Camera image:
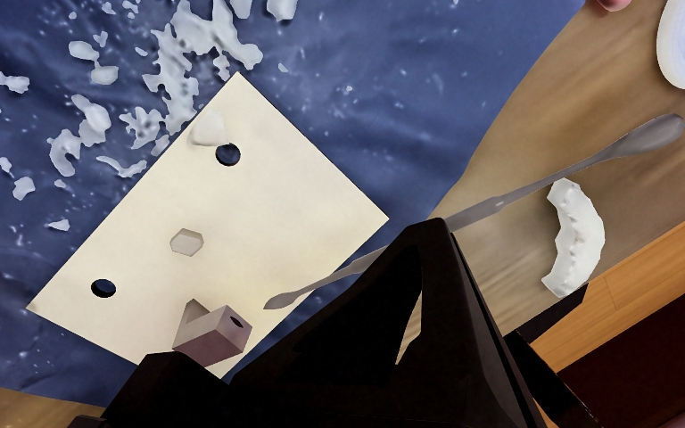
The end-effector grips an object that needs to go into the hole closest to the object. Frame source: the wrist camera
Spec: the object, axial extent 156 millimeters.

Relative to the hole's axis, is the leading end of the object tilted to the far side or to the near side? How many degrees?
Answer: far side, 1°
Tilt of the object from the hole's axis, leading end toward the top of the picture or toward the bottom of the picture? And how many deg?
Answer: 0°
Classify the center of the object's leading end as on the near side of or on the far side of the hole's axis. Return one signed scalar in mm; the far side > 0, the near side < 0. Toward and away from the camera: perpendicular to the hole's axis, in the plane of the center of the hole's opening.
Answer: 9.4
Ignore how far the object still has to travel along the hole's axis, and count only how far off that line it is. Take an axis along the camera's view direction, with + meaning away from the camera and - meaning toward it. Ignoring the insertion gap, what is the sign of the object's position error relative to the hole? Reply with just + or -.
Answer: +
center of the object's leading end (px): [263, 309]
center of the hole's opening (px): [236, 322]
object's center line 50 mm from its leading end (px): [355, 266]
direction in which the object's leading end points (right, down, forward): [-0.80, 0.43, 0.41]
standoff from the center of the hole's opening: 8.0 mm
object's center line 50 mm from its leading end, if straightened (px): [356, 267]
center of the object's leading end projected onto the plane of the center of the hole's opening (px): [250, 314]
